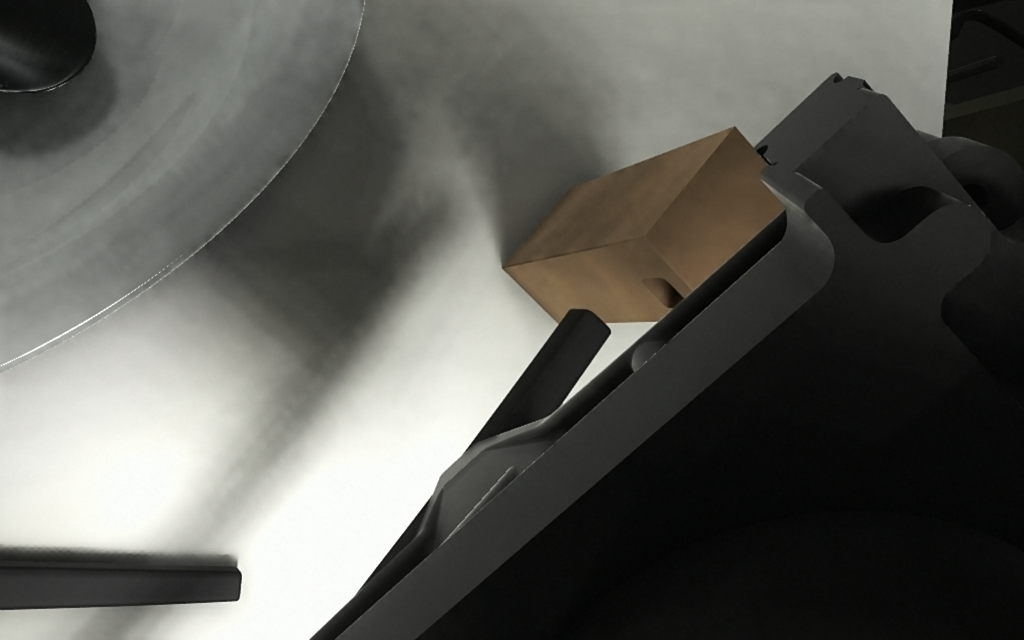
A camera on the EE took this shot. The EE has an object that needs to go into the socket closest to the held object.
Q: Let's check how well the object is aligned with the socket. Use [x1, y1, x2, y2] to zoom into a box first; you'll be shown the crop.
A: [500, 160, 800, 460]
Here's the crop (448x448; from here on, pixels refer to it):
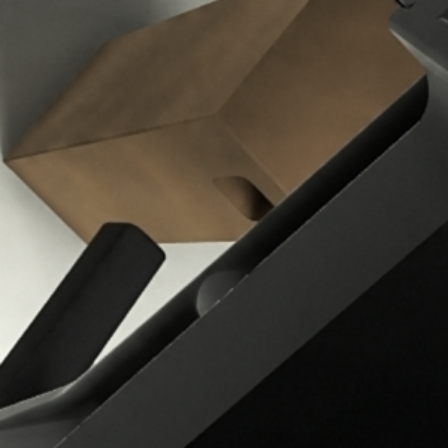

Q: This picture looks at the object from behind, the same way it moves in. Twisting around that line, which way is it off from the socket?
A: Clockwise.

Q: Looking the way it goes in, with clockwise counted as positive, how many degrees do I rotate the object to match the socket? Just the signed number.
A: -5.7

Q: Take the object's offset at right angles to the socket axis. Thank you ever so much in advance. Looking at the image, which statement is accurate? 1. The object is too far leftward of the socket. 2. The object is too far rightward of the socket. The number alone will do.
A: 1

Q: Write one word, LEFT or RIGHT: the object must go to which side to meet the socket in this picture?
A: RIGHT

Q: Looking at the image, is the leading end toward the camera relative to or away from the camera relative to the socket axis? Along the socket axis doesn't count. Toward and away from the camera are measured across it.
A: away
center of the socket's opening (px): (247,199)
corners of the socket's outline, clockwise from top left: (207,178), (244,174), (288,220), (249,222)
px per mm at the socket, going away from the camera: 2.5
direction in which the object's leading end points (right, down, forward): [0.58, -0.77, 0.26]
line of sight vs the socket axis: 67.8°
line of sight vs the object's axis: 71.9°
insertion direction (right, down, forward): [0.63, -0.74, 0.25]
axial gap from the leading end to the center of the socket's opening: 15.6 mm
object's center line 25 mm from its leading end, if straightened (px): (37,360)
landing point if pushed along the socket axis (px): (196,164)
